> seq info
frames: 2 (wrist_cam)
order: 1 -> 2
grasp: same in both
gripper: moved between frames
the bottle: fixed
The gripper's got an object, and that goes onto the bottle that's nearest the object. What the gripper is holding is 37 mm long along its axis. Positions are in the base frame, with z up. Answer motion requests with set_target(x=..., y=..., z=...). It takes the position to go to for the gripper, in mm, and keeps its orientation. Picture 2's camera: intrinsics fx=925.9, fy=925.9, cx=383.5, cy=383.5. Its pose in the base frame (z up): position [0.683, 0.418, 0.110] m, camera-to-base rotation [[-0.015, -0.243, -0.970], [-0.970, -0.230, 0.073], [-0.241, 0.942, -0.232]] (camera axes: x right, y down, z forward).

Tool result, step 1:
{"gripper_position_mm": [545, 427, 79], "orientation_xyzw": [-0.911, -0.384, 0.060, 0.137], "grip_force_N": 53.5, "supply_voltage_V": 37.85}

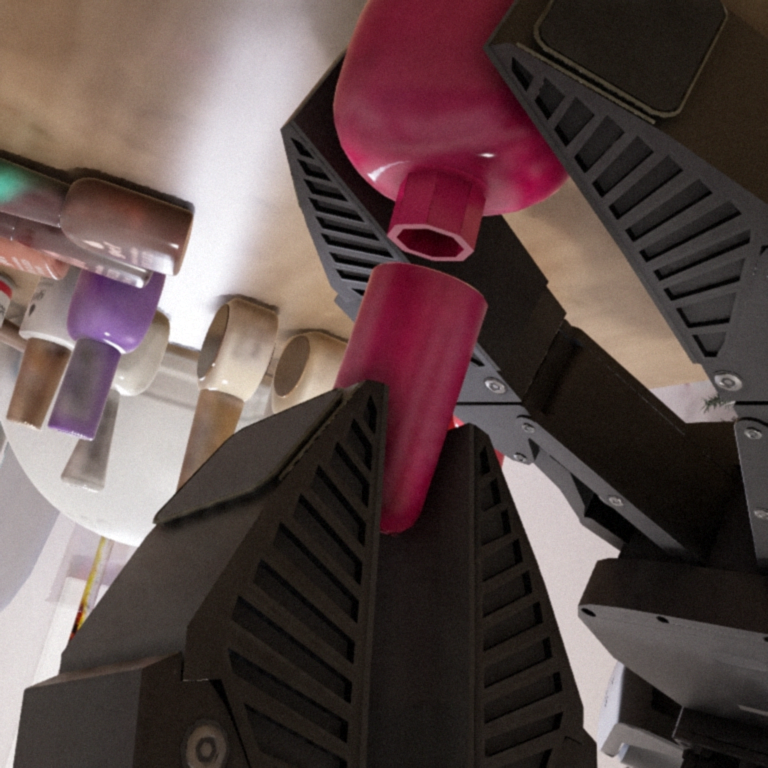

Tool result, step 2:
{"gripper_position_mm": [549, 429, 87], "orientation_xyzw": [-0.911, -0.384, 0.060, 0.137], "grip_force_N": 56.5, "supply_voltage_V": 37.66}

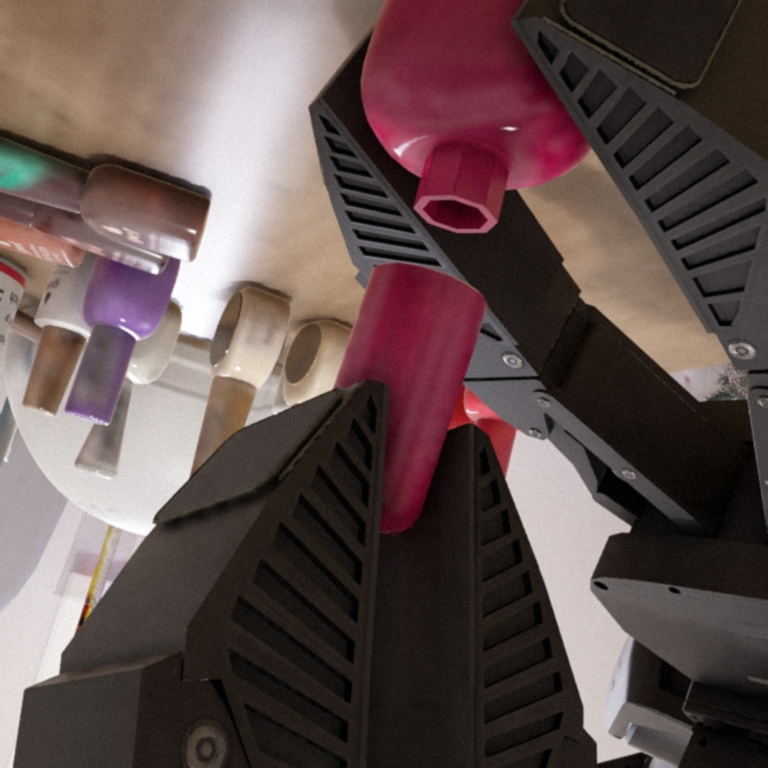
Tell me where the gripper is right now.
[549, 429, 87]
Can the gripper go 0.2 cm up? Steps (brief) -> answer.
Now at [549, 429, 87]
Move by [0, 0, 2]
x: 549 + 0 = 549
y: 429 + 0 = 429
z: 87 + 2 = 89
Final answer: set_target(x=549, y=429, z=89)
